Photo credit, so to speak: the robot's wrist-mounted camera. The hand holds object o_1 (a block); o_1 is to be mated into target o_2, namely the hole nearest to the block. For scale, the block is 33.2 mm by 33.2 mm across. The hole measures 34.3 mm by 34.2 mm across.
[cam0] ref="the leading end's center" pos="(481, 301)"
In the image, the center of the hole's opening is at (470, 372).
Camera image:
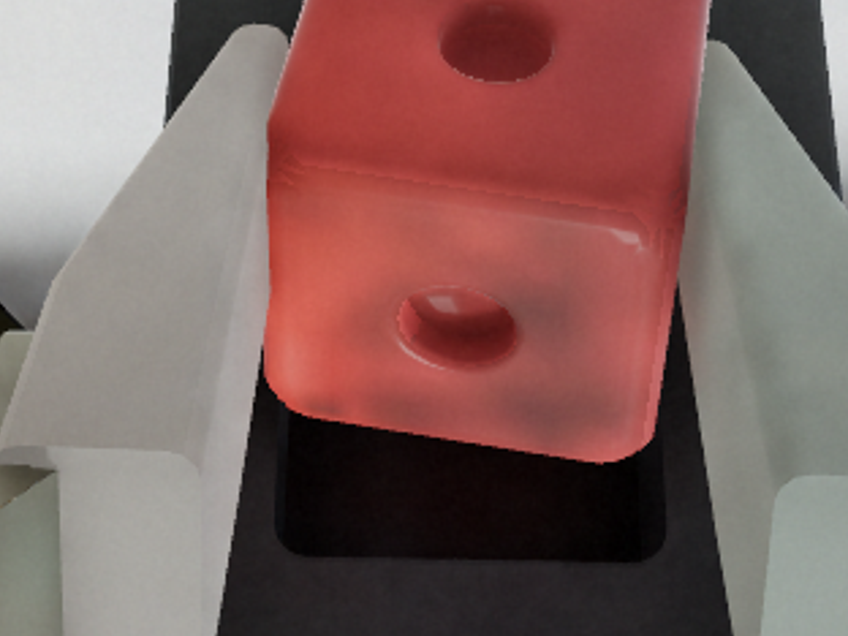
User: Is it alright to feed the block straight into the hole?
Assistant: No. Swing the block's rear end 14 degrees closer to the camera, pivoting on its leading end. Turn it 10 degrees counterclockwise, as seen from its rear end. Shift the block 4.5 mm closer to the camera. Then guide it straight in.
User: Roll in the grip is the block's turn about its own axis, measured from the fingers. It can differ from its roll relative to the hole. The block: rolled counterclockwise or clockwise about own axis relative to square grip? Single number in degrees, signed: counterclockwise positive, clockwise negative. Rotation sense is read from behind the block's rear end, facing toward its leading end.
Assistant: -8
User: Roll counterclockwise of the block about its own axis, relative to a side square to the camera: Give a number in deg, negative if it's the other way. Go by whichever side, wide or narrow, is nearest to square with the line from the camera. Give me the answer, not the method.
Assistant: -6
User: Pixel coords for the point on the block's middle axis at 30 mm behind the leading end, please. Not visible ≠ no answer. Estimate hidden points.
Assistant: (495, 64)
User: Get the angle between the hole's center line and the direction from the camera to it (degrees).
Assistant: 23 degrees
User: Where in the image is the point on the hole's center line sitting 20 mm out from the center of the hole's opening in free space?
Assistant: (479, 277)
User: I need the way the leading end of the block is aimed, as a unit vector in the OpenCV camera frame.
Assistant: [-0.02, 0.75, 0.66]
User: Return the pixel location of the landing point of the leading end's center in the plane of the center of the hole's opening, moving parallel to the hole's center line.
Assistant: (478, 327)
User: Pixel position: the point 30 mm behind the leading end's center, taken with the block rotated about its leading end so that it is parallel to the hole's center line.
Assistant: (497, 139)
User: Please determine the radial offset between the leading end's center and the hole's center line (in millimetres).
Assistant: 4.6 mm
